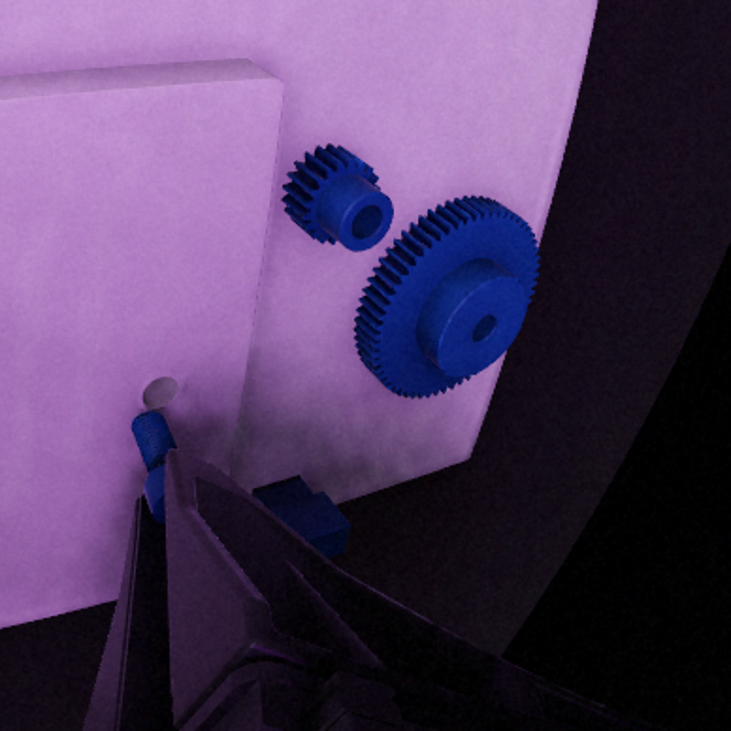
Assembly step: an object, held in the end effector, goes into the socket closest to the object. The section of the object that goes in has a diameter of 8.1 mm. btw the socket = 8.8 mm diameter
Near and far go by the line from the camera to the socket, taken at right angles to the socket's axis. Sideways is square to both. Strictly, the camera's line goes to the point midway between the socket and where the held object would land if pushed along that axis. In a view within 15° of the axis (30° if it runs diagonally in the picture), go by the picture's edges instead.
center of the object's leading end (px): (148, 423)
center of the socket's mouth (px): (160, 392)
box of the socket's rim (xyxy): [143, 377, 178, 408]
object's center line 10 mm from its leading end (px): (159, 451)
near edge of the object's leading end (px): (140, 412)
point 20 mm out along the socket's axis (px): (196, 446)
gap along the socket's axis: 3 mm
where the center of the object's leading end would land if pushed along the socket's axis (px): (142, 414)

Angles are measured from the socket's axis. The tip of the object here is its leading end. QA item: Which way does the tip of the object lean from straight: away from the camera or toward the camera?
The tip leans 5° away from the camera.

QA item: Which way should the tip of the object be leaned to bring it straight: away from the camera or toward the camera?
The tip should be leaned 5° toward the camera.

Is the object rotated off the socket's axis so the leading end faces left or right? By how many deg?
right, 7 deg

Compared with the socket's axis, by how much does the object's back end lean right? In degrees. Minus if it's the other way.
-7

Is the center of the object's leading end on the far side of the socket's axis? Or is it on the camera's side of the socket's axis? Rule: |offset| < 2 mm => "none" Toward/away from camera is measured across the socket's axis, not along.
far side

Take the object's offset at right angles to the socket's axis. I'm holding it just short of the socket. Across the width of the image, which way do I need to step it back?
To the right.

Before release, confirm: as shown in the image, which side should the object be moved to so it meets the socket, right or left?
Right
